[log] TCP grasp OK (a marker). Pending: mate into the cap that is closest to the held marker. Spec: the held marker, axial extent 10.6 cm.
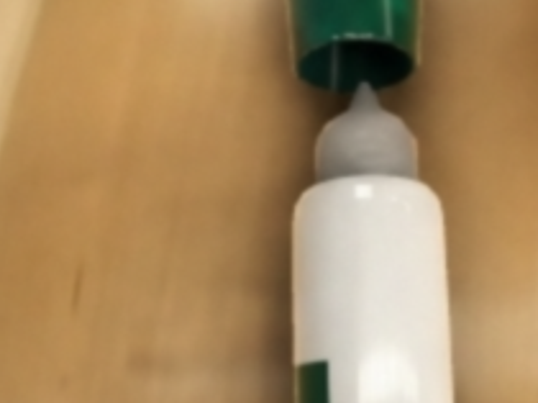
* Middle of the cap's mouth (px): (355,67)
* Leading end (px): (364,84)
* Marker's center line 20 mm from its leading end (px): (368,239)
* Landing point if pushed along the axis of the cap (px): (364,75)
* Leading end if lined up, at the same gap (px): (355,77)

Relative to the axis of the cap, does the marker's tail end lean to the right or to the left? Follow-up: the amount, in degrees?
0 degrees

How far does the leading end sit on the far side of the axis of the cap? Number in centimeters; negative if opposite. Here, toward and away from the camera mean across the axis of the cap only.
0.20

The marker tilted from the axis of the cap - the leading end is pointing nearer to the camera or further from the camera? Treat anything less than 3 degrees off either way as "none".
none
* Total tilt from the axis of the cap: 1 degree
